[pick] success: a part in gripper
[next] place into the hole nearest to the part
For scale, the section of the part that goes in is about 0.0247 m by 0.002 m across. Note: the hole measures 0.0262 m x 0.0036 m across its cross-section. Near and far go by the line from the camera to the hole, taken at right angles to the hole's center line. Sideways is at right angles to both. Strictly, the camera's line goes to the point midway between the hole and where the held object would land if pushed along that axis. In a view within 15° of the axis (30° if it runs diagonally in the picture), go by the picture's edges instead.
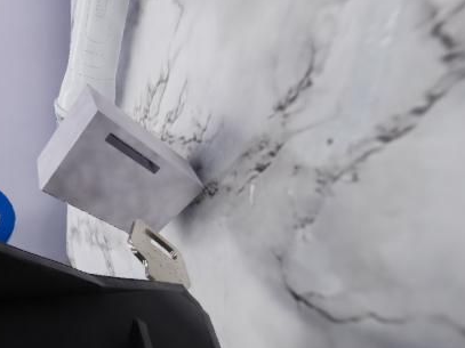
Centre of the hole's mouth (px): (133, 154)
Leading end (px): (158, 236)
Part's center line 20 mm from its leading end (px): (161, 272)
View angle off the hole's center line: 33°
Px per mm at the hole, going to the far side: 2.3
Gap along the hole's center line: 33 mm
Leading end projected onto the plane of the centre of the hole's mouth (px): (134, 181)

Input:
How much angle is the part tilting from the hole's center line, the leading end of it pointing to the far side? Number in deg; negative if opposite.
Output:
16

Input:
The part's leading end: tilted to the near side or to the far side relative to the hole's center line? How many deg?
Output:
Far side, 16°

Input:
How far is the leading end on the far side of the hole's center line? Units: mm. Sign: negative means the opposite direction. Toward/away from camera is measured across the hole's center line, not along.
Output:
11

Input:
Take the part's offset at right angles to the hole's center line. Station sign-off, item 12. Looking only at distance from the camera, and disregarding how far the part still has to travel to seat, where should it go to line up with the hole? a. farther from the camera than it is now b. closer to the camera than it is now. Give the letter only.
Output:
b

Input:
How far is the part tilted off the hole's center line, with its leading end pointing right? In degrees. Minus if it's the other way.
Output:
9

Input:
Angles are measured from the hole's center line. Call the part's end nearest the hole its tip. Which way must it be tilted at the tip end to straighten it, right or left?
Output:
left
